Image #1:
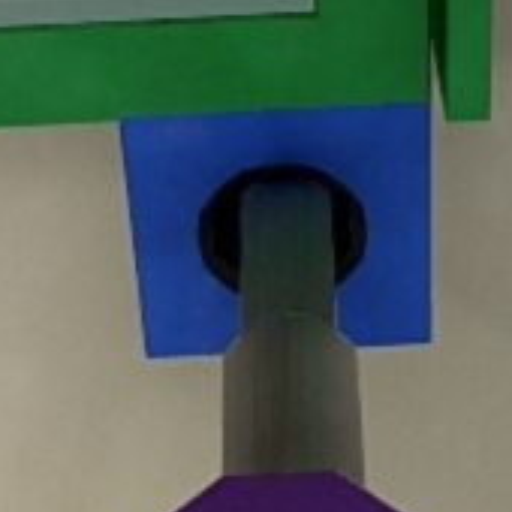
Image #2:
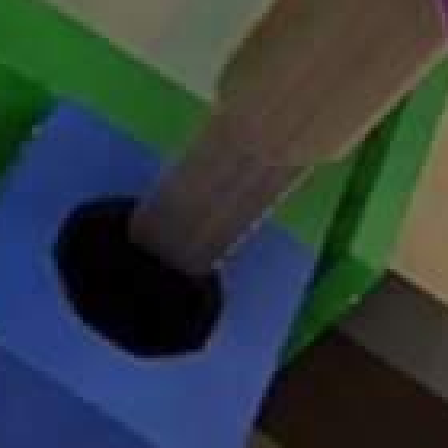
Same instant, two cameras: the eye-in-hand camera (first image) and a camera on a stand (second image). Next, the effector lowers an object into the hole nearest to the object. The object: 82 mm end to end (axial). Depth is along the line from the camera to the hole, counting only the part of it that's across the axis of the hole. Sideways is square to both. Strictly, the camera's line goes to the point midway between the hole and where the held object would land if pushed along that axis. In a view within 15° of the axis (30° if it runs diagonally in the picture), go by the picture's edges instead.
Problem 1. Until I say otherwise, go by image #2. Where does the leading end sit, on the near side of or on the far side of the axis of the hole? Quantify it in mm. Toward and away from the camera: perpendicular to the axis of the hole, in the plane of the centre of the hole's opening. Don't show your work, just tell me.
Far side, 4.4 mm

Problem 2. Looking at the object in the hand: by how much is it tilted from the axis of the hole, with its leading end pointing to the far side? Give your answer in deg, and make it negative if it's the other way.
4

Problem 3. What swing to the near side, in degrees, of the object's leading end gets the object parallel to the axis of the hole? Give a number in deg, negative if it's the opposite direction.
4
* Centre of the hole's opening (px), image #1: (282, 235)
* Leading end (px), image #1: (286, 206)
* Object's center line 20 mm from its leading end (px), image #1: (290, 354)
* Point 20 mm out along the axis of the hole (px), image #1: (287, 368)
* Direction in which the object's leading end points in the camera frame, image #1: [-0.04, -0.66, 0.75]
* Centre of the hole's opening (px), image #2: (138, 275)
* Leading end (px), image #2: (170, 233)
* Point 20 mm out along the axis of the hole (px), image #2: (249, 149)
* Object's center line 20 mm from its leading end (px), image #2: (274, 115)
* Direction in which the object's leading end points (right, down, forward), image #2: [-0.25, 0.53, 0.81]
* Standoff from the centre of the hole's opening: 1.8 mm
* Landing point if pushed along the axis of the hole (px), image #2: (161, 243)
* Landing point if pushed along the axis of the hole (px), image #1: (285, 195)
